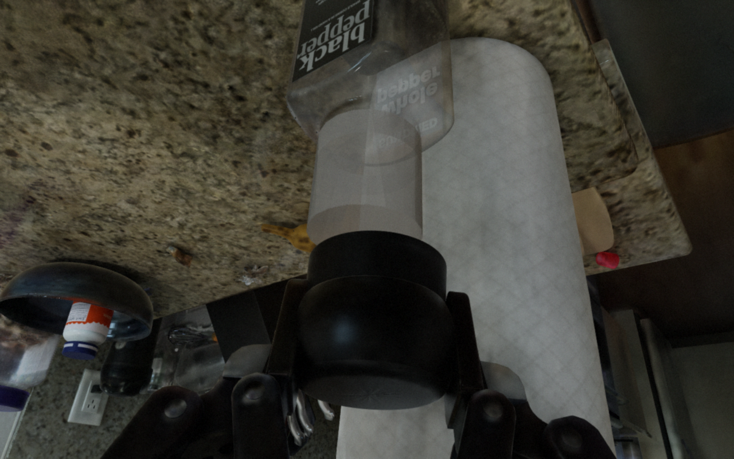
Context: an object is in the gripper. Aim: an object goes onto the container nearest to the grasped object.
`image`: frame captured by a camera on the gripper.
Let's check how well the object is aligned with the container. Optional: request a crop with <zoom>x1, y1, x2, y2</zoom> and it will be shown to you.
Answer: <zoom>260, 120, 560, 420</zoom>
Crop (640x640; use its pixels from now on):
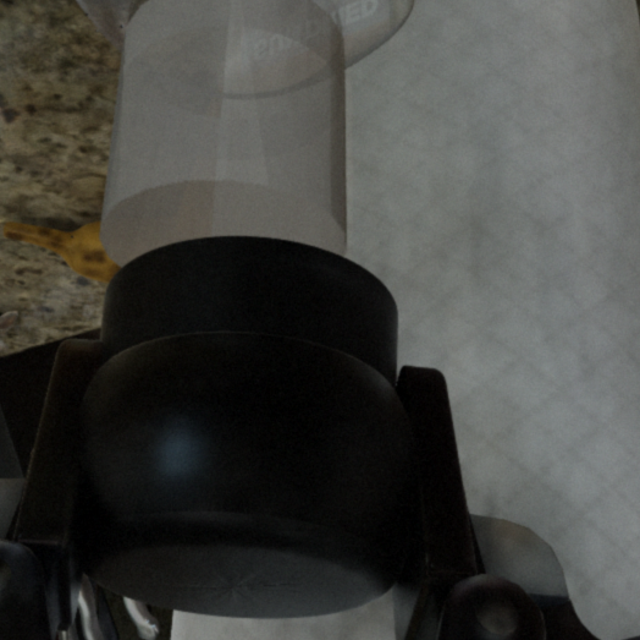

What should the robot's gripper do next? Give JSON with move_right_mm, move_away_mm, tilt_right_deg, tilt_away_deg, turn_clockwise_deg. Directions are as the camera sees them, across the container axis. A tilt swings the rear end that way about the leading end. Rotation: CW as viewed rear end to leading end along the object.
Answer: {"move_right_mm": -5.1, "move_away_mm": 0.0, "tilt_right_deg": 1, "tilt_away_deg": 4, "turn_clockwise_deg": 0}
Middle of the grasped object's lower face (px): (250, 314)
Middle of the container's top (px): (222, 245)
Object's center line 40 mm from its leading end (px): (234, 563)
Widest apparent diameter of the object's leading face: 294 px
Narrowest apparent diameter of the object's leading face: 142 px
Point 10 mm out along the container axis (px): (219, 299)
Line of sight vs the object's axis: 61.4 degrees
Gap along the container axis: 12.5 mm
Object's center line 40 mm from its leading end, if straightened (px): (239, 568)
